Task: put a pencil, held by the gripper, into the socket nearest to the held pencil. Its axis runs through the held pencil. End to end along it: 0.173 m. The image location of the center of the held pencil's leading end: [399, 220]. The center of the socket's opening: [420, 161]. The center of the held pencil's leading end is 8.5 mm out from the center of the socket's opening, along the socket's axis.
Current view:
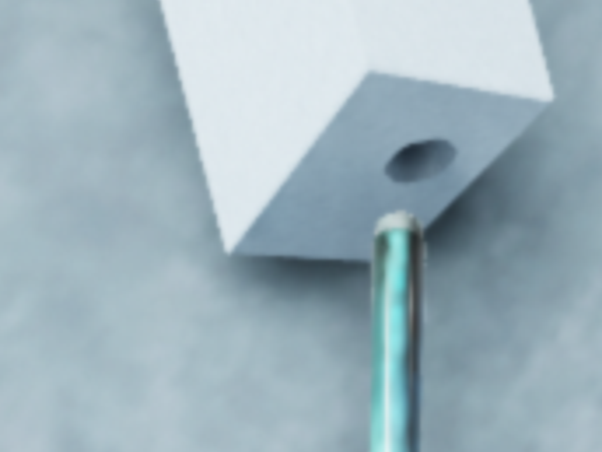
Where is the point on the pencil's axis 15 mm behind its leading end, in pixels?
[397, 326]
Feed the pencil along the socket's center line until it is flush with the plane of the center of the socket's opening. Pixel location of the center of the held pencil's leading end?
[384, 163]
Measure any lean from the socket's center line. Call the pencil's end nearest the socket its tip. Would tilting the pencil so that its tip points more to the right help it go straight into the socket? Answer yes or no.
no
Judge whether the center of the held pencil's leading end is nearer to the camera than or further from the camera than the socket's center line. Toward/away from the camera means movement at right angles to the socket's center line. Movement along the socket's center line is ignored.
nearer
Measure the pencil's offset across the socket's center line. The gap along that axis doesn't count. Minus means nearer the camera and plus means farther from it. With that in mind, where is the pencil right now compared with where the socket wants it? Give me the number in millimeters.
-2.8 mm
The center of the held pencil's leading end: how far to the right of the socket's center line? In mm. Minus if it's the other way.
-5.0
